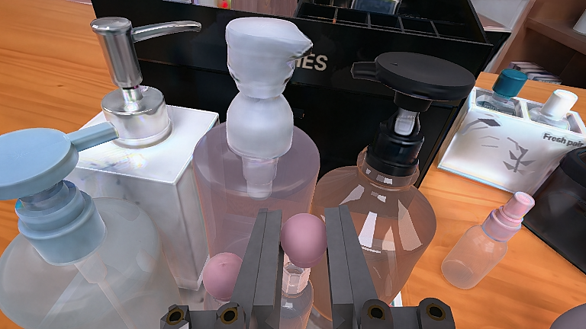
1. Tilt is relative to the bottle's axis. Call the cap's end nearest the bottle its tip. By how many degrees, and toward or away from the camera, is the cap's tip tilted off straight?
4.1 degrees, toward the camera.

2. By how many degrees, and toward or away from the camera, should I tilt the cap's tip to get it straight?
4.1 degrees, away from the camera.

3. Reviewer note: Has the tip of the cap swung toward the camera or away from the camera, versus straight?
The tip has swung 4.1° toward the camera.

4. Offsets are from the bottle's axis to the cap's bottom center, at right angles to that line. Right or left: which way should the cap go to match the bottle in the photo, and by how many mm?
Left, 4.6 mm

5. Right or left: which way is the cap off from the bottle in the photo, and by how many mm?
Right, 4.6 mm

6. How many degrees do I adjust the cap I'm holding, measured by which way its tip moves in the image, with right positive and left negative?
-10.2°
